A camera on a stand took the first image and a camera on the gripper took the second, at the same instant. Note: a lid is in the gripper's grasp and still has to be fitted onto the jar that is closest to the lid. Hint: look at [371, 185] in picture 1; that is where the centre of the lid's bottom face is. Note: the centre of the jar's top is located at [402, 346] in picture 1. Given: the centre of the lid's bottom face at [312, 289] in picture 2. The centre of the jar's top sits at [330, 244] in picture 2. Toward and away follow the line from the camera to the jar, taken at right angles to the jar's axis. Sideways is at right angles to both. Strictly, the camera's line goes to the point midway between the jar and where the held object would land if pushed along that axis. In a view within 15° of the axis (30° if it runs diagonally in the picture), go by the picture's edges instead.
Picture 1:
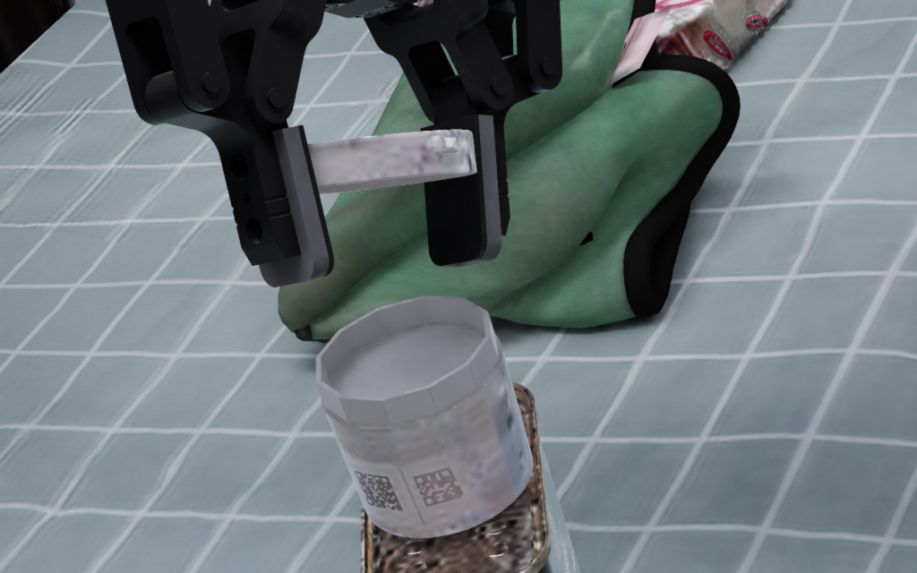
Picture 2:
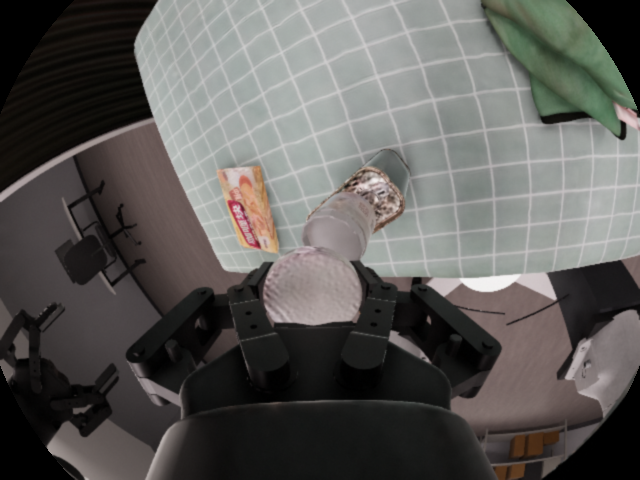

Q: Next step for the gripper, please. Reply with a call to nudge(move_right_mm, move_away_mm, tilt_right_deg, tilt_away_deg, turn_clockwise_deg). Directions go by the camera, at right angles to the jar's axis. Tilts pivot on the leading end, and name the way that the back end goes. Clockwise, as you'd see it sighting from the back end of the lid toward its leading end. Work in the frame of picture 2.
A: nudge(-6.4, 3.6, -16, 27, 0)
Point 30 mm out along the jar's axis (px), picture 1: [369, 250]
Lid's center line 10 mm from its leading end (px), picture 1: [366, 146]
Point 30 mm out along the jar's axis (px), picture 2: [312, 270]
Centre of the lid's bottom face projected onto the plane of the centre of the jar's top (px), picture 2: [339, 246]
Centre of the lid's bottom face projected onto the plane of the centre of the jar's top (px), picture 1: [420, 331]
